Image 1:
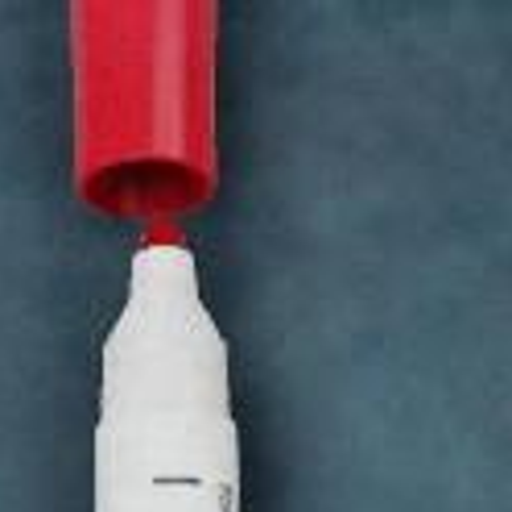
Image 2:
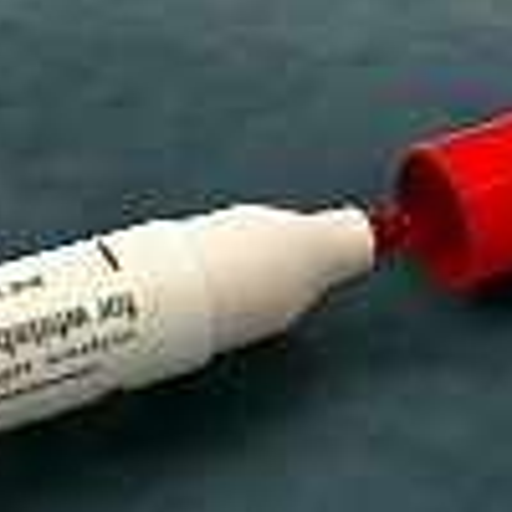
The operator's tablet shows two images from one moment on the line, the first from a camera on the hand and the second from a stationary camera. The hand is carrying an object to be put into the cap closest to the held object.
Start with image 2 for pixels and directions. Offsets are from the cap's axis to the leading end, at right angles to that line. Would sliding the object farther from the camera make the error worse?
No
